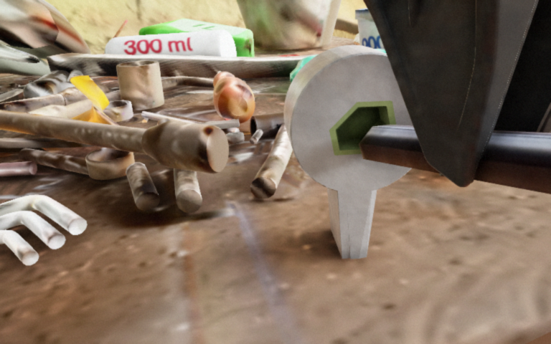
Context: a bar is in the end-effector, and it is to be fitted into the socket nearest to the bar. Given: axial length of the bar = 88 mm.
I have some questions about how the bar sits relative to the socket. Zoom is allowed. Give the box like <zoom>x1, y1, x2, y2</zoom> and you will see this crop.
<zoom>300, 60, 440, 200</zoom>
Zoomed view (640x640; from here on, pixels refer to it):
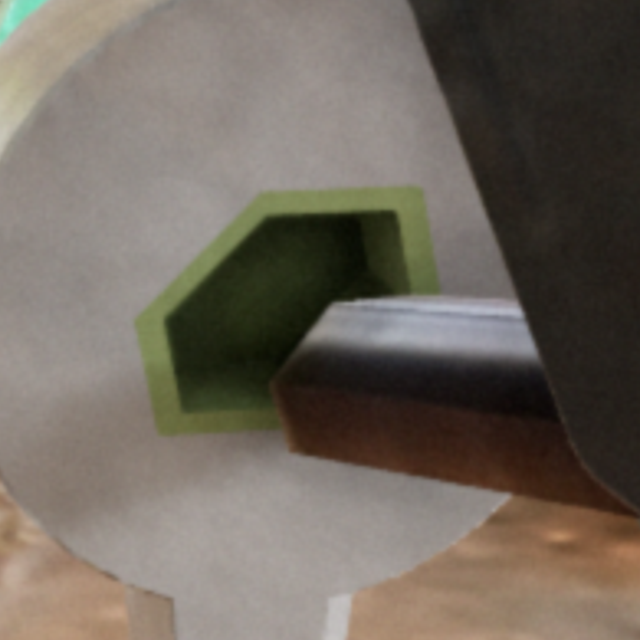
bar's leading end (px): (343, 371)
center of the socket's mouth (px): (289, 313)
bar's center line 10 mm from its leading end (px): (433, 381)
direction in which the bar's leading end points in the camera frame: [-0.36, -0.13, 0.92]
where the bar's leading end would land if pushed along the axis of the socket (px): (332, 360)

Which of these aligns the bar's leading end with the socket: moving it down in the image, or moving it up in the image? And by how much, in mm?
up, 3.6 mm

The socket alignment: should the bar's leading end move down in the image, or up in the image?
up

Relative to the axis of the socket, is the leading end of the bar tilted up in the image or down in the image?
down

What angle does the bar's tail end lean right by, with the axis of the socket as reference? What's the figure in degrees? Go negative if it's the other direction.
16.8
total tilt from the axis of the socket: 22.4°
